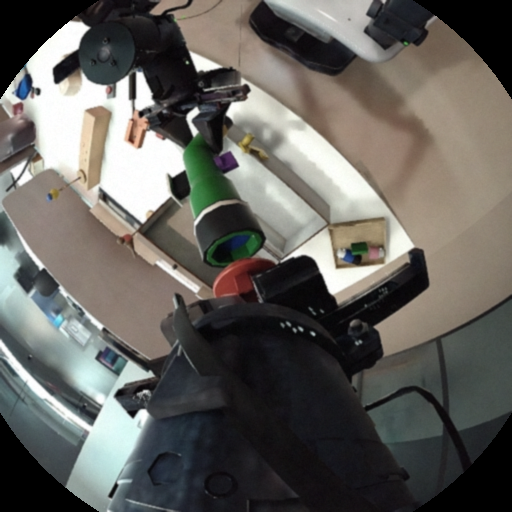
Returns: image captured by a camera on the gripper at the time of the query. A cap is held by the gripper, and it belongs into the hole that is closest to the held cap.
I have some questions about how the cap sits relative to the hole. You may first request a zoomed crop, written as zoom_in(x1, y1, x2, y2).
zoom_in(170, 190, 290, 310)
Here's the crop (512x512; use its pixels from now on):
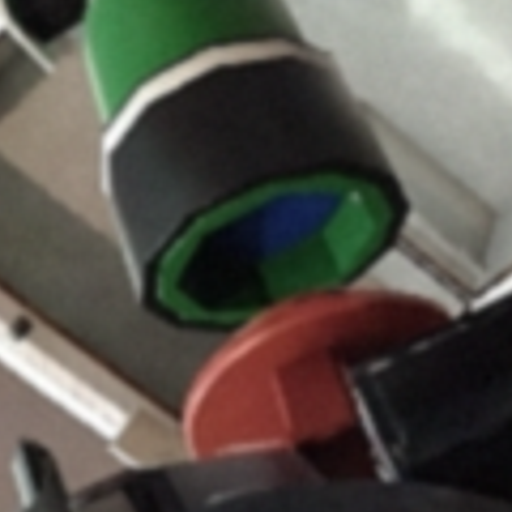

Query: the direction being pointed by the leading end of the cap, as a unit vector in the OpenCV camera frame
[-0.30, -0.68, 0.67]

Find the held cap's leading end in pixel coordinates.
(318, 357)

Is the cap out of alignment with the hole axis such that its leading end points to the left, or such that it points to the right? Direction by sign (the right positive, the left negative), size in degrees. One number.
3

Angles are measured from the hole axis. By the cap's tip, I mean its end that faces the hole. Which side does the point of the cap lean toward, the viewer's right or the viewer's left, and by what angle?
The viewer's right, 3°

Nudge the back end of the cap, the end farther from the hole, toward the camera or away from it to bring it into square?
Away from it

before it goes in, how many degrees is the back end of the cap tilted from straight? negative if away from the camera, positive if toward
+16°

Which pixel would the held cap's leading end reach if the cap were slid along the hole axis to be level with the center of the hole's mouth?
(275, 256)

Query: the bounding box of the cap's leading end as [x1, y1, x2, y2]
[218, 282, 414, 422]

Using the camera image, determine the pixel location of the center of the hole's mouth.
(277, 256)

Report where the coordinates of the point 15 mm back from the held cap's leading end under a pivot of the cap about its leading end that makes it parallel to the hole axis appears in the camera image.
(346, 423)

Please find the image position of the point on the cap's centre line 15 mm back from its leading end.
(339, 416)

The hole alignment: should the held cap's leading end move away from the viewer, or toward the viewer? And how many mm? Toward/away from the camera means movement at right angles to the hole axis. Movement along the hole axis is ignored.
away, 0.7 mm
